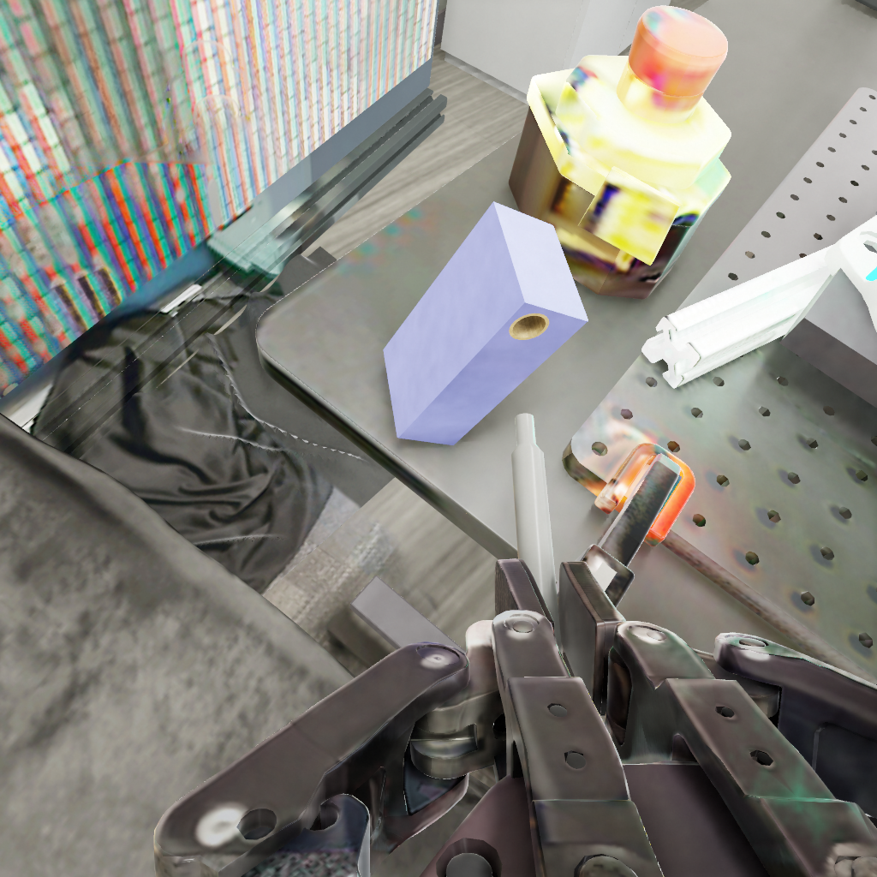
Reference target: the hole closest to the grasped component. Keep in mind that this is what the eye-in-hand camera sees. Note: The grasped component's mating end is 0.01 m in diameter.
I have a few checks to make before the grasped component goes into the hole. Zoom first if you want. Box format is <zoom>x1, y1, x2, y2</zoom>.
<zoom>400, 280, 640, 520</zoom>
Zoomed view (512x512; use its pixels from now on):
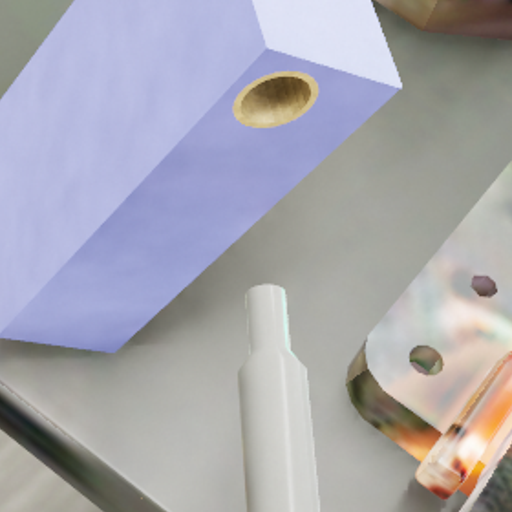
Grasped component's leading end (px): (265, 294)
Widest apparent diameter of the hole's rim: 74 px
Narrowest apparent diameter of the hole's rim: 43 px
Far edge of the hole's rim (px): (280, 120)
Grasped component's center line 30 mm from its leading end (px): (280, 482)
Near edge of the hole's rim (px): (270, 78)
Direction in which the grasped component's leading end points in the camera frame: [-0.01, -0.89, 0.45]
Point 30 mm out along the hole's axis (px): (323, 256)
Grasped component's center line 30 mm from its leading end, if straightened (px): (316, 476)
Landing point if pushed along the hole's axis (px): (217, 123)
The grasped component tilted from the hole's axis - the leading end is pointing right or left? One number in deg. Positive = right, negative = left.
9
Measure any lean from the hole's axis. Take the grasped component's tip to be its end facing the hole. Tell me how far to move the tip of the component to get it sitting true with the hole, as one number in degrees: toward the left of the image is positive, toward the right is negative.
9°
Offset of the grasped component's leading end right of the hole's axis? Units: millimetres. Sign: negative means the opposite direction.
-9.9
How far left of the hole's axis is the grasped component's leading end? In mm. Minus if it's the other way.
9.9
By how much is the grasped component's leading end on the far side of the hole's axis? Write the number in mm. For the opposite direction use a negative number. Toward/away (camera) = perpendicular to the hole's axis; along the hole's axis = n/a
1.1
